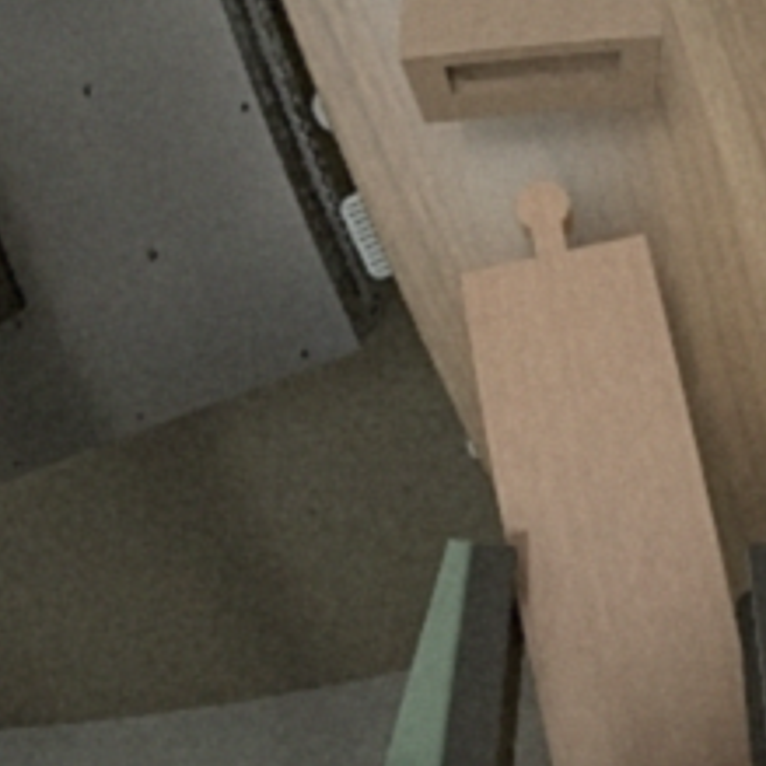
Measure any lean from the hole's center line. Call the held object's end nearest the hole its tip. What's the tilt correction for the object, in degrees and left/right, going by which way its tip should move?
7° right
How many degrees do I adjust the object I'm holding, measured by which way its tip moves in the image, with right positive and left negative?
7°
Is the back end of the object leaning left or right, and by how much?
Right, 7°
